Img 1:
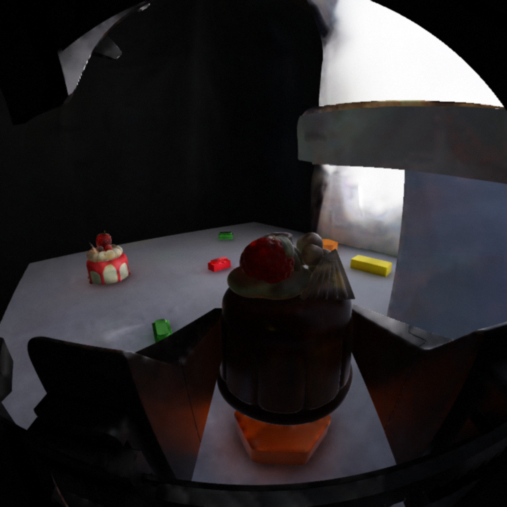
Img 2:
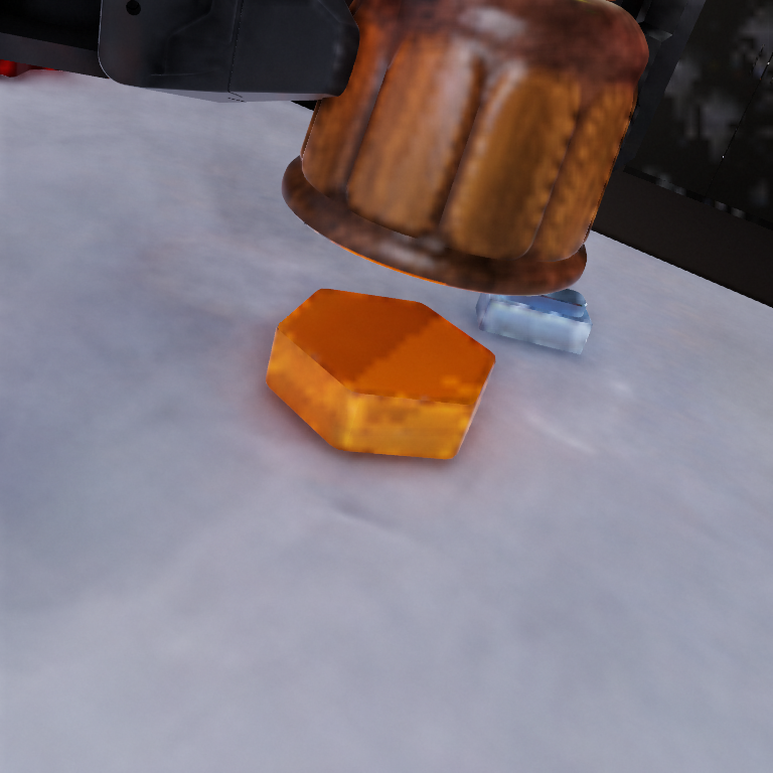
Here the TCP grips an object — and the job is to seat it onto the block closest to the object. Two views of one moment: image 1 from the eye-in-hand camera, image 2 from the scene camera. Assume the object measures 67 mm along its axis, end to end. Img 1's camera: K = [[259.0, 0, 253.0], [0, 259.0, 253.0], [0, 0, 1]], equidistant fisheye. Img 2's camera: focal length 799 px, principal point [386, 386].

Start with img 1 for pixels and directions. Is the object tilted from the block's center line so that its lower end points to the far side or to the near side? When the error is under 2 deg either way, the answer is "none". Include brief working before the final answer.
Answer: If it were straight, the object would be seen about 47° from end-on
It's seen about 47° from end-on
Its back end leans 47 - 47 = 0°
So: none
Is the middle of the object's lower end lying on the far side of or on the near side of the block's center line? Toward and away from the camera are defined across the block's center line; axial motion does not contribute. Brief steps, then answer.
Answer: Img 1: lower end at [285, 374], block at [282, 416]
Img 2: lower end at [433, 226], block at [391, 340]
Let g be the gap along the axis, d the offset away from img 1's camera, and s the offset to the right in img 1
s ≈ -0.5 mm
In img 1 it looks 20.6 mm out along the axis: 0.61 g + 0.79 d = 20.6
In img 2 it looks 24.7 mm out along the axis: 0.89 g - 0.43 d - 0.14 s = 24.7
Solving: g = 29.3 mm, d = 3.4 mm
So: Far side
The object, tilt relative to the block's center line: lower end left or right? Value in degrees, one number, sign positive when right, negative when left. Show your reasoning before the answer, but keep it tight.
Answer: Lower end at [285, 374]
50 mm back along its center line: [289, 276]
If it were straight, that would be at [291, 277]
The difference has a component of 1.6 px left
At about 2.6 px/mm, that's 1.6 / 2.6 = 0.6 mm
Its back end leans asin(0.6 / 50) = 1° that way, so its lower end points right
So: 1
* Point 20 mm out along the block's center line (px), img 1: [285, 392]
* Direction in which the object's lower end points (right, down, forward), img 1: [0.02, 0.96, 0.28]
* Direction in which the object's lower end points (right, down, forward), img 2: [-0.26, 0.82, 0.50]
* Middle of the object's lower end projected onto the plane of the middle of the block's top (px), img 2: [396, 348]
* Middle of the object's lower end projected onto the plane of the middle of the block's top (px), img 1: [282, 411]
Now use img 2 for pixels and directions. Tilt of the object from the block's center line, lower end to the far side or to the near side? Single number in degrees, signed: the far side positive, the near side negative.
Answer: 0
